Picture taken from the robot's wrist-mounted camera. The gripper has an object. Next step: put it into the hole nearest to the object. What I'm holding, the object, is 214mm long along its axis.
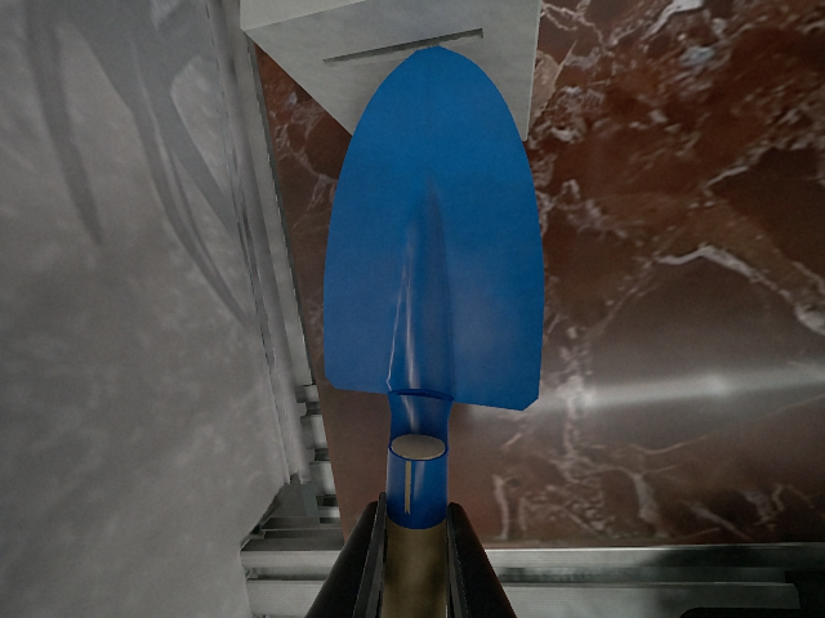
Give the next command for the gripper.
Shift the object 7.8 mm to the left and 3.9 mm further from the camera. Then push it straight in.
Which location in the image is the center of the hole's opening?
x=399, y=52
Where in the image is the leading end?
x=427, y=49
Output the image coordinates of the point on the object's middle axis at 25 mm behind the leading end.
x=425, y=145
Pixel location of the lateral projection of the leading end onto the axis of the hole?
x=399, y=58
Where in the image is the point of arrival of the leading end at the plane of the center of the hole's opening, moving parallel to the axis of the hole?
x=428, y=43
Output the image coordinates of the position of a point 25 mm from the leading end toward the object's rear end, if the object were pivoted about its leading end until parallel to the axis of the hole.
x=423, y=146
